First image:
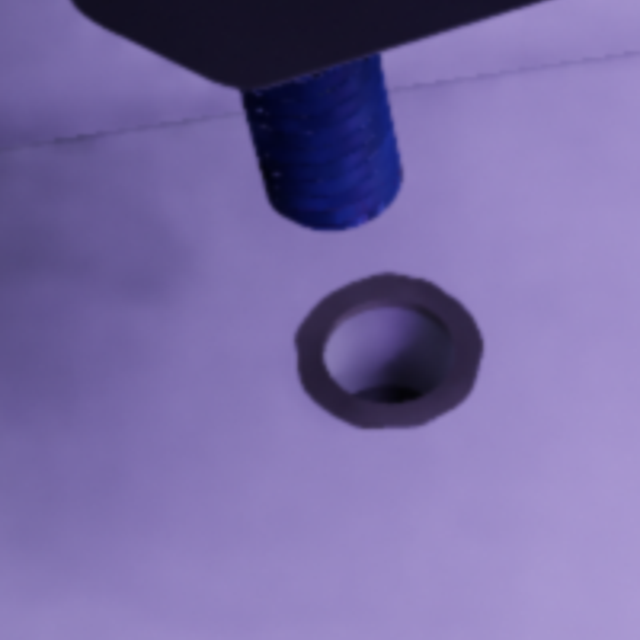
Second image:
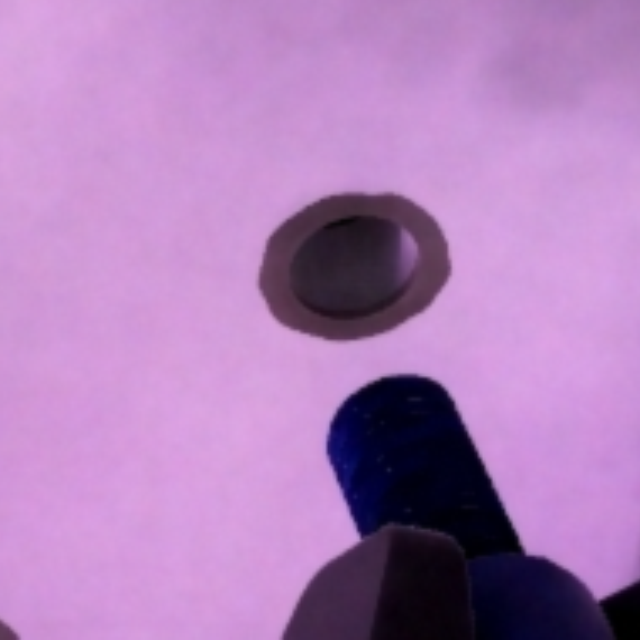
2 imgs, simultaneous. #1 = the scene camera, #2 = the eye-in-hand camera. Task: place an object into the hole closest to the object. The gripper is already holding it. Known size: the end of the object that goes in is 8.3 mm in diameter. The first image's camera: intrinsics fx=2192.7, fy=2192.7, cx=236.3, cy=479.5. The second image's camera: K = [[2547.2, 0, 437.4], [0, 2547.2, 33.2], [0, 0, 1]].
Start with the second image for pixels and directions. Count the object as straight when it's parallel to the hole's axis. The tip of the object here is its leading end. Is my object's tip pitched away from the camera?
Yes.

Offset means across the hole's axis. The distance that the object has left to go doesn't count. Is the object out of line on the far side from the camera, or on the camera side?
On the camera side, 4 mm.

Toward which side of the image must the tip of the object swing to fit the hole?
Right

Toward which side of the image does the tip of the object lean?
Left

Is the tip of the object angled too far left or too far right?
Too far left
